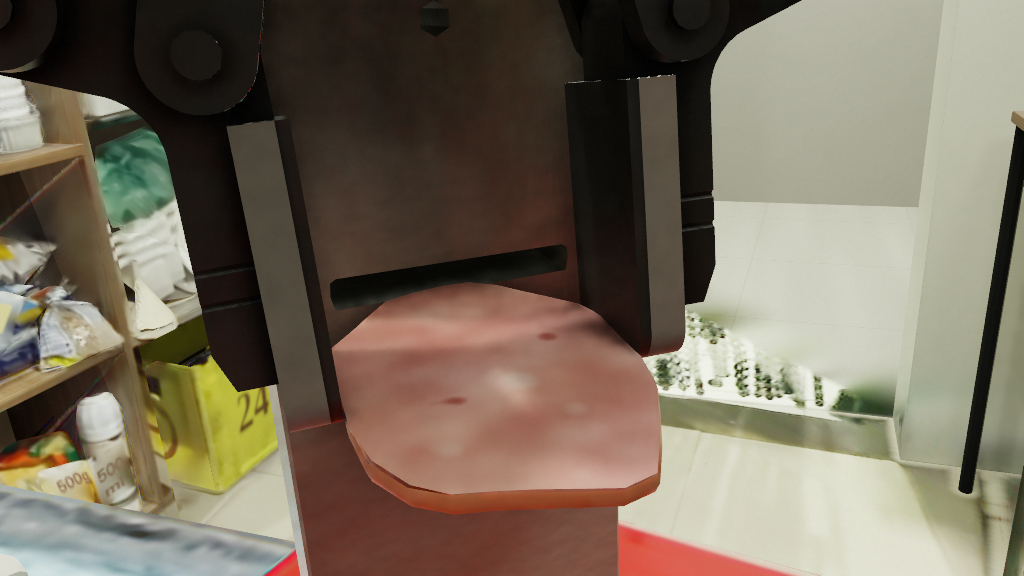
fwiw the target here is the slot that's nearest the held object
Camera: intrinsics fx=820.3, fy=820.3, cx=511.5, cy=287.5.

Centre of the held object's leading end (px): [424, 295]
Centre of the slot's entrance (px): [454, 274]
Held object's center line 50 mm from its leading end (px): [538, 437]
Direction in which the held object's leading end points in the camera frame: [-0.36, -0.32, 0.88]
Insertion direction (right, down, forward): [-0.36, -0.30, 0.88]
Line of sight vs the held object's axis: 25°
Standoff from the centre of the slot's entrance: 2.1 mm
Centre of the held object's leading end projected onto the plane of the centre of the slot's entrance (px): [421, 291]

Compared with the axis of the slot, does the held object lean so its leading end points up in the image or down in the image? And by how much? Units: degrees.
Up, 1°

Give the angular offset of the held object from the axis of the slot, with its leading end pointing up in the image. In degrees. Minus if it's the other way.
1

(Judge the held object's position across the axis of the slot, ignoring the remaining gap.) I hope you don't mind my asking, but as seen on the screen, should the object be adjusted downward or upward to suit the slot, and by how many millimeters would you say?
Upward, 2.3 mm

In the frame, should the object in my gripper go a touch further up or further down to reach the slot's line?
up

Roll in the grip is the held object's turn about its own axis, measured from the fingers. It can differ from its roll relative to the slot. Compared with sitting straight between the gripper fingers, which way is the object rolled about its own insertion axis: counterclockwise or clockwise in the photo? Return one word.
counterclockwise
